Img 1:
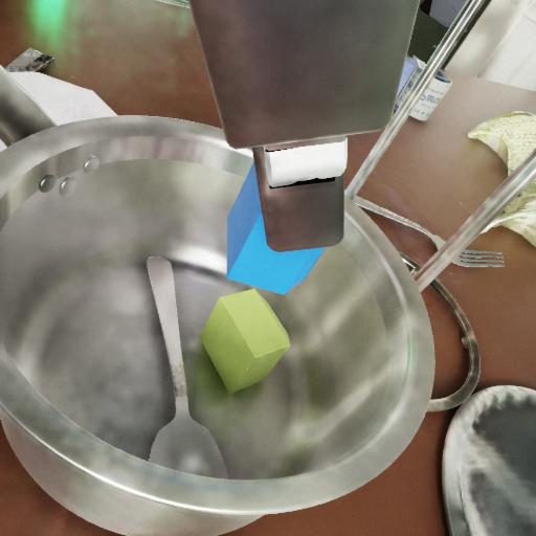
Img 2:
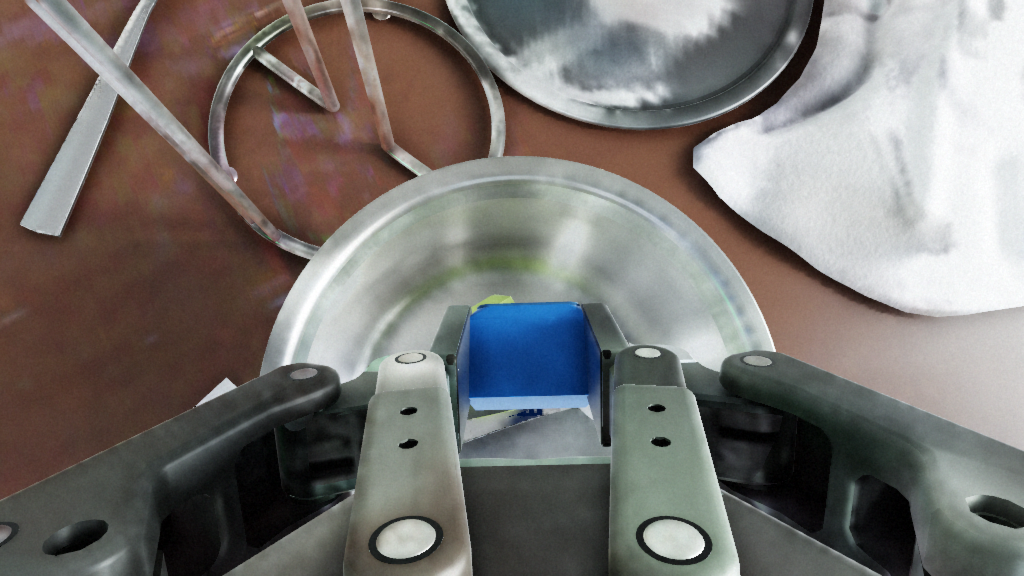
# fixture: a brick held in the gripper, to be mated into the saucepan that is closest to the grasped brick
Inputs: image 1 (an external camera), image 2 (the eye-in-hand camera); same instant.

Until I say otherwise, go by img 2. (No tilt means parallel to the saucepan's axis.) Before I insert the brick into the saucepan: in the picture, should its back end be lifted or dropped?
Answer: Dropped

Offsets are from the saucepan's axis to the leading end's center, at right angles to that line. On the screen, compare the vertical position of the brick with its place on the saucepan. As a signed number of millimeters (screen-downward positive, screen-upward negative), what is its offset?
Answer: -8 mm

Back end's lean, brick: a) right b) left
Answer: b

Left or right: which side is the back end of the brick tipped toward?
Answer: Left

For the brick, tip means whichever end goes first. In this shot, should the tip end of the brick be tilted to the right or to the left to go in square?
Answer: It should be tilted to the left.
